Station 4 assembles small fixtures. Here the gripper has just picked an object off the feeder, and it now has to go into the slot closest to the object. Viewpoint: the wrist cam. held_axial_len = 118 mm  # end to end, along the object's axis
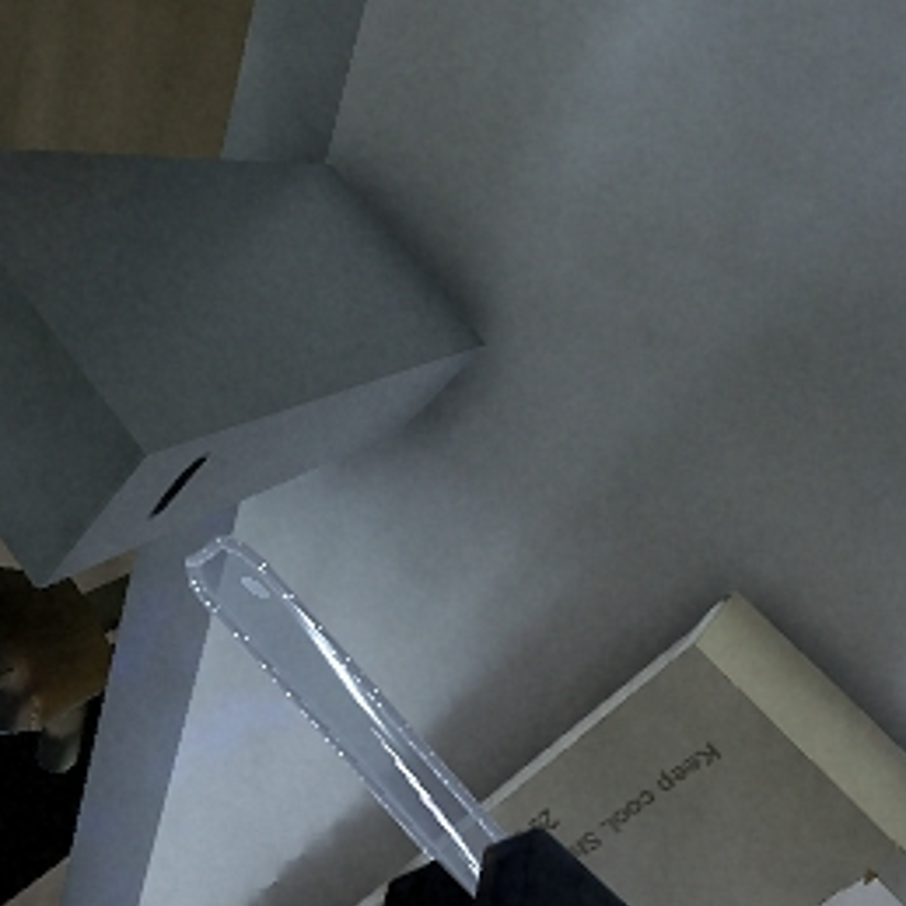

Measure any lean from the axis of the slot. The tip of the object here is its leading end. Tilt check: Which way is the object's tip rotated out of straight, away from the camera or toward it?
The tip is rotated 19.1° toward the camera.
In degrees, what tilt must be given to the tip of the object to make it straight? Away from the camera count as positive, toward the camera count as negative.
+19.1°
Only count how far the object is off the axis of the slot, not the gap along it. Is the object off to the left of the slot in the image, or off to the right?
It's off to the left.
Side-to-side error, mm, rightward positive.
-1.9 mm
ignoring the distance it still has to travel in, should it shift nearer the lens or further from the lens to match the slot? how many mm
further from the lens, 5.9 mm
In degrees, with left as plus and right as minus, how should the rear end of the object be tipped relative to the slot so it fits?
+4.4°
